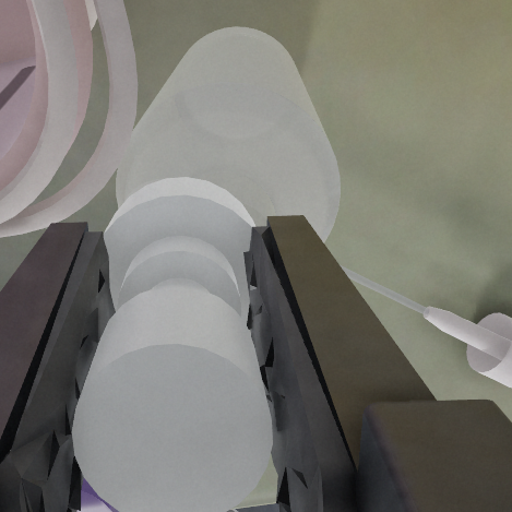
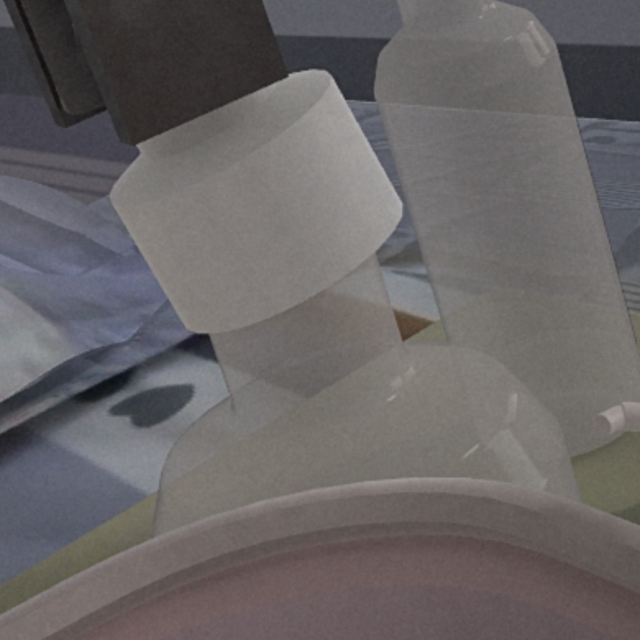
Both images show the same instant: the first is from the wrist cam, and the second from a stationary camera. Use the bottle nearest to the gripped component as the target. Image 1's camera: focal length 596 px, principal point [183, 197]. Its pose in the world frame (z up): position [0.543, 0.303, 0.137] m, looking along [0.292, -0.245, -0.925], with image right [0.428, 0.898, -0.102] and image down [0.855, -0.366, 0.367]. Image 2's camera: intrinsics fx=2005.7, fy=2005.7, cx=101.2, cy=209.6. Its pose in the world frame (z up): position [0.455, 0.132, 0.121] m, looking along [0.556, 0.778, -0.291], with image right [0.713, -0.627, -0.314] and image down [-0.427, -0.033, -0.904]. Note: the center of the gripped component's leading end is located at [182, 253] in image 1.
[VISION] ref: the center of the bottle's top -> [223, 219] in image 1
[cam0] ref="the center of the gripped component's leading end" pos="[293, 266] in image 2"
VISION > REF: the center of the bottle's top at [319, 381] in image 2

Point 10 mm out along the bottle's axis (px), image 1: [221, 242]
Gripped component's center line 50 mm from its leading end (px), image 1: [167, 453]
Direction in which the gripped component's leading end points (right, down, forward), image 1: [0.02, -0.23, 0.97]
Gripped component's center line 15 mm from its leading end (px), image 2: [225, 137]
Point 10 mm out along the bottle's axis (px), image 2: [292, 296]
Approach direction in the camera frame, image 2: [0.31, 0.90, 0.29]
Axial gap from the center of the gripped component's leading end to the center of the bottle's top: 15.4 mm
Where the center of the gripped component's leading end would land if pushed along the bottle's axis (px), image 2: [336, 400]
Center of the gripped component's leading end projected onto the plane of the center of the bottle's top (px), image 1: [191, 215]
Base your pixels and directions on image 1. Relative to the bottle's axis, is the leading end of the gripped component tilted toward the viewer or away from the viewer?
Away
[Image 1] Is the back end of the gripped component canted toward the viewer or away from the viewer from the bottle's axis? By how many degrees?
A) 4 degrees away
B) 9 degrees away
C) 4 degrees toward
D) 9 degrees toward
D
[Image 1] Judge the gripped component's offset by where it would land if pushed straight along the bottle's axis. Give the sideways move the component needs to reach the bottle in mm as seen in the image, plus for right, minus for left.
+6.0 mm
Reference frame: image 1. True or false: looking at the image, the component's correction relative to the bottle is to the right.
True
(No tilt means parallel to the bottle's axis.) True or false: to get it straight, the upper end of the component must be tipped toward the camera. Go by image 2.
True
